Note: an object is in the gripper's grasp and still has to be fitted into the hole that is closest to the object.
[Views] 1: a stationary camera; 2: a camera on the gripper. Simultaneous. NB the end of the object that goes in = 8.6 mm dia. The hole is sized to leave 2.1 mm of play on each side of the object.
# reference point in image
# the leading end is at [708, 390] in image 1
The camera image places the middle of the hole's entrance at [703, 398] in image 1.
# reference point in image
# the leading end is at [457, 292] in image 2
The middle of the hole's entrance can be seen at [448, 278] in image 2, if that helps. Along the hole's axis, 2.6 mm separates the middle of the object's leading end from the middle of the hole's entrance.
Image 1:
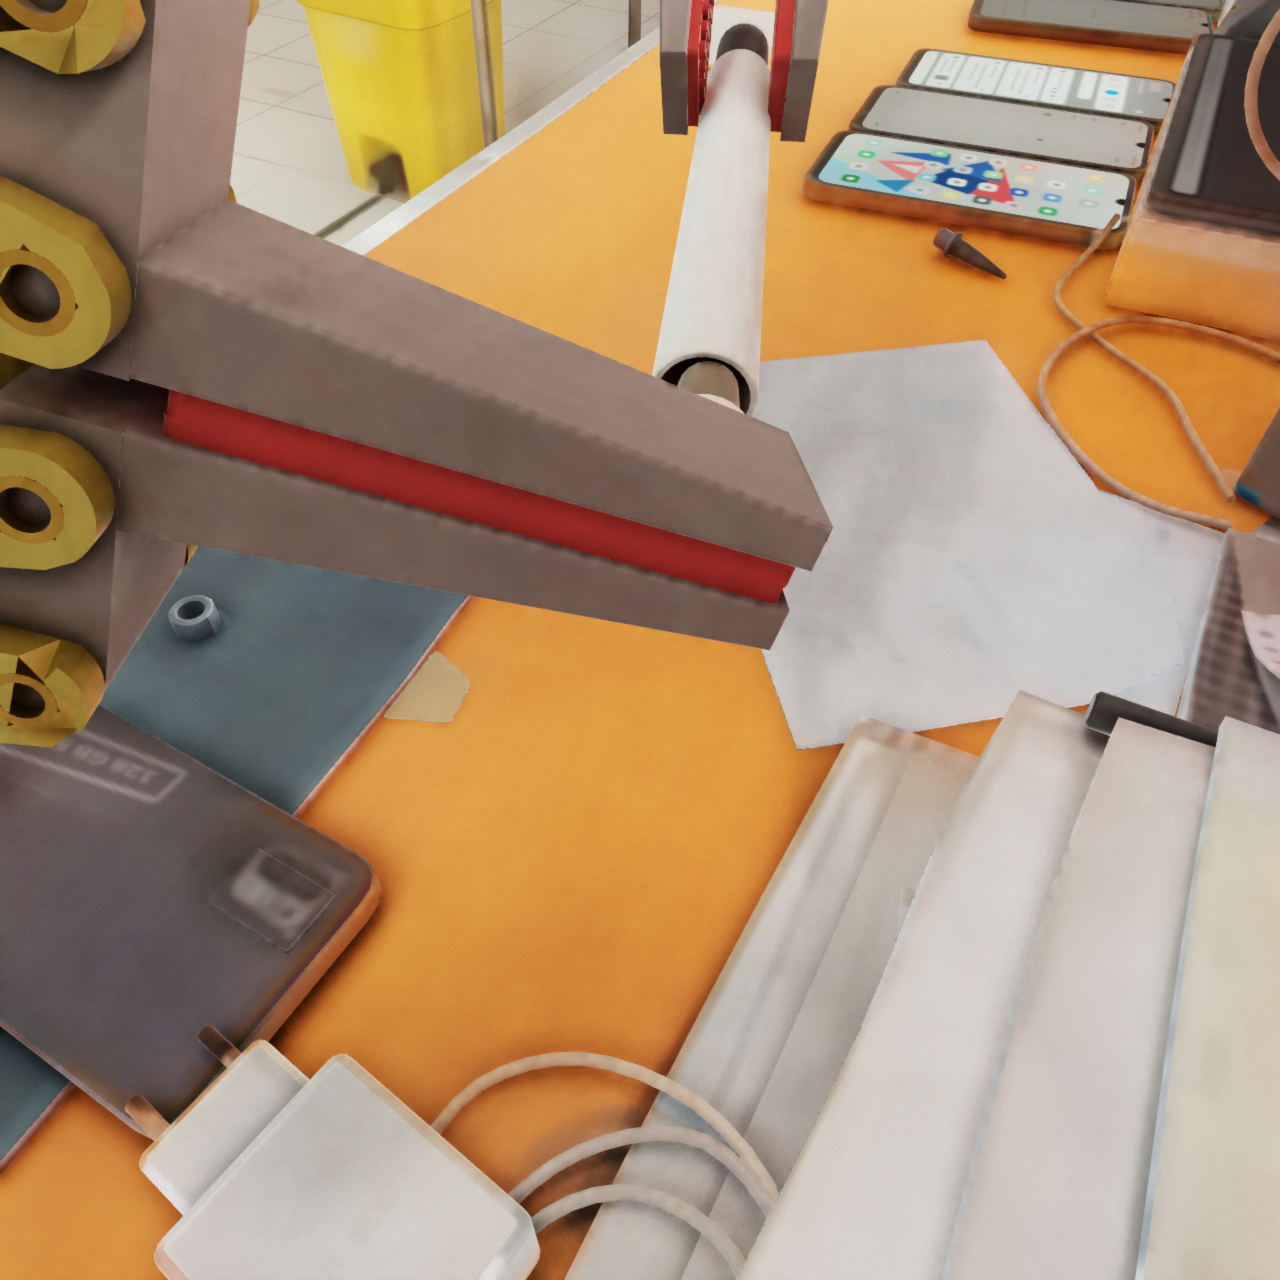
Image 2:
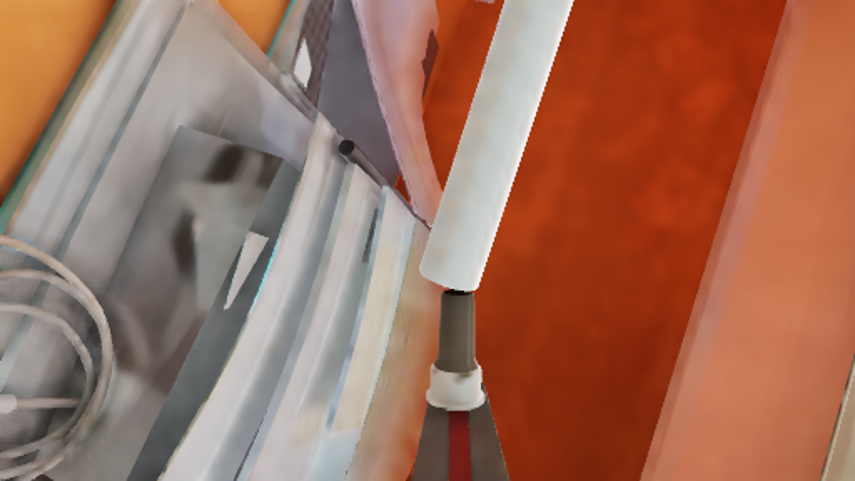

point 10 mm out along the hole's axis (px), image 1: [697, 444]
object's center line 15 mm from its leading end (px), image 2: [456, 350]
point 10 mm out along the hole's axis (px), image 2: [436, 315]
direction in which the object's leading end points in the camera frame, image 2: [0.02, -0.99, -0.14]
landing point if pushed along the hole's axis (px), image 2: [461, 282]
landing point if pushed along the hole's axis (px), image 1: [709, 378]
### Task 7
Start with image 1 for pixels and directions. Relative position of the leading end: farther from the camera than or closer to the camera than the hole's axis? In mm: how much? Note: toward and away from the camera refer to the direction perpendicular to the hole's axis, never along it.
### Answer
3 mm closer
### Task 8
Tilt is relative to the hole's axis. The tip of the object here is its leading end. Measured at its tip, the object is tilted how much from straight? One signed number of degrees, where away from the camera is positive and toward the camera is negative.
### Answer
+16°
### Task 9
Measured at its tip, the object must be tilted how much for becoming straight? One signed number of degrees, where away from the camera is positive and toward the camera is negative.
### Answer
-16°
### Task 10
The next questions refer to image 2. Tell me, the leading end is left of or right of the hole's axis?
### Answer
right
